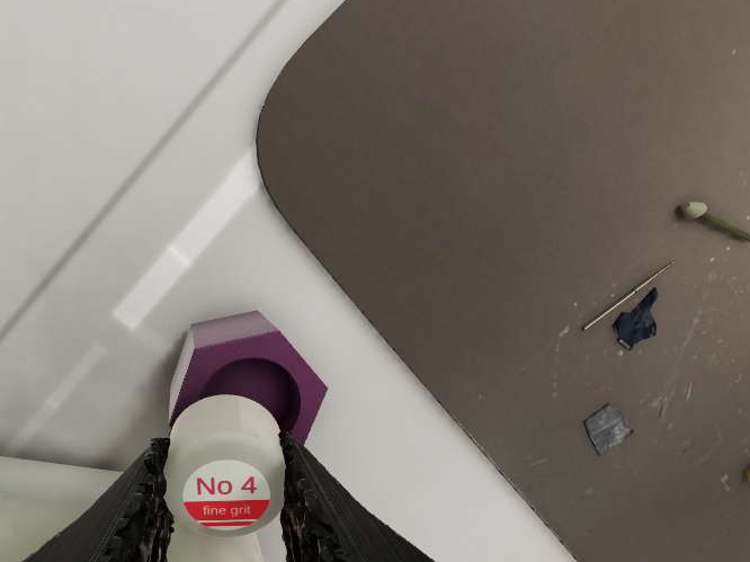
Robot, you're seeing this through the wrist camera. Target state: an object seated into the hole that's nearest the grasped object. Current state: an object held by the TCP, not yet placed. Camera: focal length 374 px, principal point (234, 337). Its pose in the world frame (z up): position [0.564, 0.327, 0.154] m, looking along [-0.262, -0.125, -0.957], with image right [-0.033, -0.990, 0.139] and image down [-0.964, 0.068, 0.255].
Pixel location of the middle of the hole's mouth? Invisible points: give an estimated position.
(250, 407)

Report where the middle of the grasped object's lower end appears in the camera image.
(225, 443)

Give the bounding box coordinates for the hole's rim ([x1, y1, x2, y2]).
[197, 357, 300, 453]

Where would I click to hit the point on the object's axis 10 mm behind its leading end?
(225, 468)

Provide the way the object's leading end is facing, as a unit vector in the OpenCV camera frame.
[-0.02, -0.33, 0.94]

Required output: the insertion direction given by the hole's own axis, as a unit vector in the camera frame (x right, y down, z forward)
[-0.14, -0.26, 0.96]

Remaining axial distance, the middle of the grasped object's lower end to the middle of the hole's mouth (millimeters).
14 mm

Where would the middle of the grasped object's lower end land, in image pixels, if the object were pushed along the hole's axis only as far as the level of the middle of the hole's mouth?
(220, 419)

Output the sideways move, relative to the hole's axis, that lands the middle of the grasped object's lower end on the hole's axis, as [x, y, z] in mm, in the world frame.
[3.2, -9.4, 0.0]

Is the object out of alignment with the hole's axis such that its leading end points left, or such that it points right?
right

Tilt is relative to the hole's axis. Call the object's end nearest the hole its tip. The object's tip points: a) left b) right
b

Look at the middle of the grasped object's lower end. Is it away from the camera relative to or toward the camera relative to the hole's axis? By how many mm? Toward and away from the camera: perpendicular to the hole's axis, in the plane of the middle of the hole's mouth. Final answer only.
away, 1 mm

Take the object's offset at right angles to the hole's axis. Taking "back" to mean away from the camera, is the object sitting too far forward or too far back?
too far back

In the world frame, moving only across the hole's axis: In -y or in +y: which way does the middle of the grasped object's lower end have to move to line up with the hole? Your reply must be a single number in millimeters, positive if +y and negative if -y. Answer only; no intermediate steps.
-9

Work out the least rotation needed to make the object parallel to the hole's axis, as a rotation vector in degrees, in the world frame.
[7, 4, 0]

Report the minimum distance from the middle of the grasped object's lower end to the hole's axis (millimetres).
10 mm
